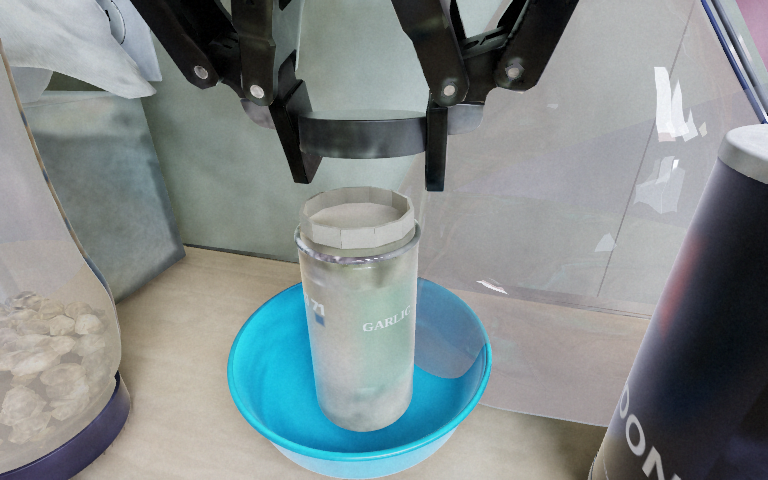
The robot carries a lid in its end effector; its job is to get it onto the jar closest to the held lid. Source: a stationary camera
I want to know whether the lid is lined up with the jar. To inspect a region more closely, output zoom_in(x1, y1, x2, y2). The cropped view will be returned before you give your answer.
zoom_in(230, 50, 450, 270)
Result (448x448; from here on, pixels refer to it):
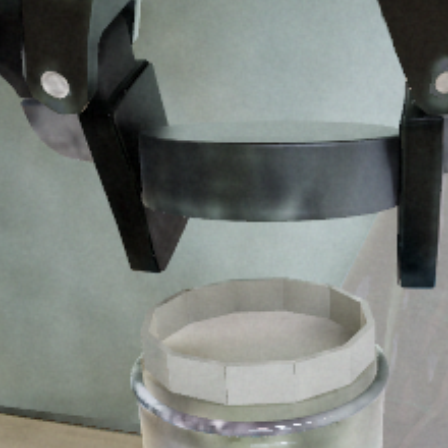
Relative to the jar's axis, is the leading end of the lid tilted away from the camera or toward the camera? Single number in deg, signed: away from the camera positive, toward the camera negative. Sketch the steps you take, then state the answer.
Leading end at x=274, y=197
10 mm back along its center line: x=273, y=143
If it were straight, that would be at x=272, y=143
The difference has a component of 0.7 px away from the camera
At about 0.97 px/mm, that's 0.7 / 0.97 = 0.7 mm
Its top leans asin(0.7 / 10) = 4° that way, so its leading end points toward the camera
=> -4
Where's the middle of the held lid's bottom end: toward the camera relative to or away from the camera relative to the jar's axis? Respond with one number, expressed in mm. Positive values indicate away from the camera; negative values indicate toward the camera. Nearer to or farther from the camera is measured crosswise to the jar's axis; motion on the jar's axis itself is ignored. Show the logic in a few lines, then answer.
Leading end at x=274, y=197, jar at x=258, y=315
Gap along the axis ≈ 18.9 mm
Pushed straight on, it lands at x=277, y=290
Its miss has a component of 25.3 px away from the camera
Scale that way ≈ 1.85 px/mm
Offset = 25.3 / 1.85 = 13.7 mm
=> +13.7
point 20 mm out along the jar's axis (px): x=253, y=210
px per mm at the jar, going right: 5.3
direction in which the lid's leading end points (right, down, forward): [0.00, 0.92, 0.39]
